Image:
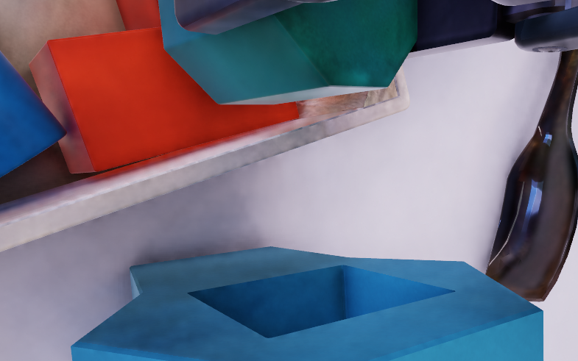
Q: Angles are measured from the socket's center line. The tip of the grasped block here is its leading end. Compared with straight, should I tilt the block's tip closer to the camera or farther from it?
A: Closer to the camera.
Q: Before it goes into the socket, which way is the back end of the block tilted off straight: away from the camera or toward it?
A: The back end is tilted 3° toward the camera.
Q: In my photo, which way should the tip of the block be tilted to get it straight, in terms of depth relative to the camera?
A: Toward the camera
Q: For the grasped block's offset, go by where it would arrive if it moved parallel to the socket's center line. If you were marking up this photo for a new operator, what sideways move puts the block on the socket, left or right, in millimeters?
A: Right, 1.5 mm
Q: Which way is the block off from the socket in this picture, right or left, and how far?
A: Left, 1.5 mm
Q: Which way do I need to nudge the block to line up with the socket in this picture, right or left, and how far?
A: Right, 1.5 mm
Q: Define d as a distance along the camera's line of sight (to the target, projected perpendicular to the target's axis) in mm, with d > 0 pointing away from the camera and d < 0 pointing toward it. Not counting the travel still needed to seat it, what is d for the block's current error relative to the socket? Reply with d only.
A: 2.2
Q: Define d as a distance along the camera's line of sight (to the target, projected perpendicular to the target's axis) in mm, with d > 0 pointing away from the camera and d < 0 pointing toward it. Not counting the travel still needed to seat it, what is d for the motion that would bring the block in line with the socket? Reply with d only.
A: -2.2
